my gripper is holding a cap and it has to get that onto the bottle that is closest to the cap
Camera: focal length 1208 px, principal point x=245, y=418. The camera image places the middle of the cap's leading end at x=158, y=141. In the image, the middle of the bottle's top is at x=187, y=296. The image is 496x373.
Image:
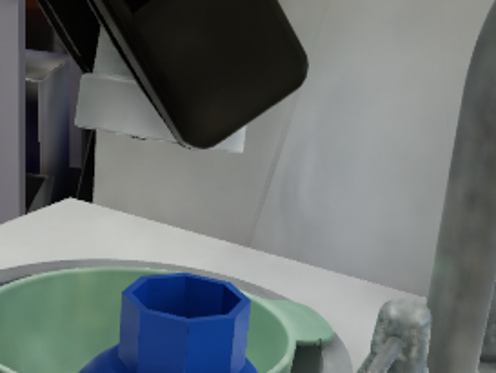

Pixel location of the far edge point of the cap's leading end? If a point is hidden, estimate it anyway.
x=158, y=141

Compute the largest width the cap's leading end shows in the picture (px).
170 px

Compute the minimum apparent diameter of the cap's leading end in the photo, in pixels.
1 px

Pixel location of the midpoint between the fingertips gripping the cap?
x=211, y=115

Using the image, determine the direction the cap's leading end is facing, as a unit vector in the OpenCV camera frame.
[-0.15, 0.97, 0.21]

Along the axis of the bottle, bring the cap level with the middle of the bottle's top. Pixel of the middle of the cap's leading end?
x=150, y=284

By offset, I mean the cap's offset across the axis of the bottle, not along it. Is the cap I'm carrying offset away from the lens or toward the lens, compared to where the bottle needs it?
It's offset away from the lens.

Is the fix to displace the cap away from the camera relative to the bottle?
No

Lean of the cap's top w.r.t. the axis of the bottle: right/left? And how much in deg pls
right, 3.8 deg

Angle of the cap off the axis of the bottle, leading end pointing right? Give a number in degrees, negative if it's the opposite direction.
-3.8

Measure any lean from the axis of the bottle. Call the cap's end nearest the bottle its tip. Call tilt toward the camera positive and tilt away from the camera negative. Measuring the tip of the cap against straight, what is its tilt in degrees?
+15.5°

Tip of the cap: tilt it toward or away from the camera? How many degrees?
Away, 15.5°
